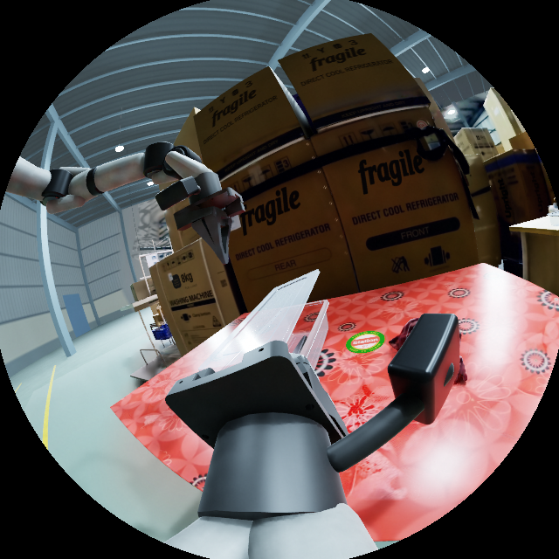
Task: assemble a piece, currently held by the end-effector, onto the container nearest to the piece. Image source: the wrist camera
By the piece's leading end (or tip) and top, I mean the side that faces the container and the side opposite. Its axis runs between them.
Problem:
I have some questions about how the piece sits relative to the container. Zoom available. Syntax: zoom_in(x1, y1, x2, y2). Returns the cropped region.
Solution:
zoom_in(170, 200, 390, 420)
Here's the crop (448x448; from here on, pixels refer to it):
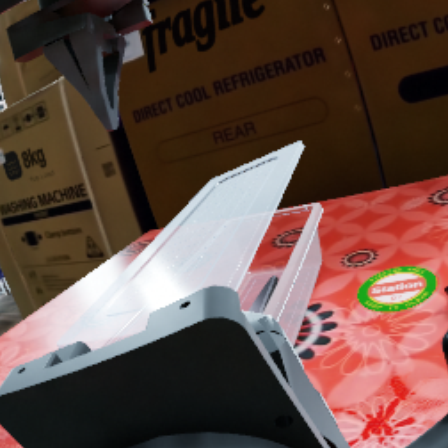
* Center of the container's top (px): (229, 270)
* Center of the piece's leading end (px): (214, 224)
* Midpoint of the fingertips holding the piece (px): (210, 312)
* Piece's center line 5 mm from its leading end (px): (211, 219)
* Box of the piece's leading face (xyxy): [57, 144, 305, 354]
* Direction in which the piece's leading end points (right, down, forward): [0.47, 0.87, 0.14]
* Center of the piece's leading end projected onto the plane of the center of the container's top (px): (229, 270)
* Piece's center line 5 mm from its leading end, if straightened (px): (212, 218)
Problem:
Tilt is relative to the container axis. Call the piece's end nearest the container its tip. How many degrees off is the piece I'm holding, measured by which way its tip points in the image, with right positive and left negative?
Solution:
11°
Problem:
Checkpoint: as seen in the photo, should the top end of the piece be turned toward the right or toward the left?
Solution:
right
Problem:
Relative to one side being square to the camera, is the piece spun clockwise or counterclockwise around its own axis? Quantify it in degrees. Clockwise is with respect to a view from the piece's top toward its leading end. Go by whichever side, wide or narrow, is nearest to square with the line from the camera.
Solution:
Clockwise, 31°
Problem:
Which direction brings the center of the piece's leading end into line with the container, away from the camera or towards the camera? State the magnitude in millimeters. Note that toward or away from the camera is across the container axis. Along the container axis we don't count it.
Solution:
Hard to tell from this view: probably between 10.0 mm towards and 6.0 mm away. A closer look or another angle would help.
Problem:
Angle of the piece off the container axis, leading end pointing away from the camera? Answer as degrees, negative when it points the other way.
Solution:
0
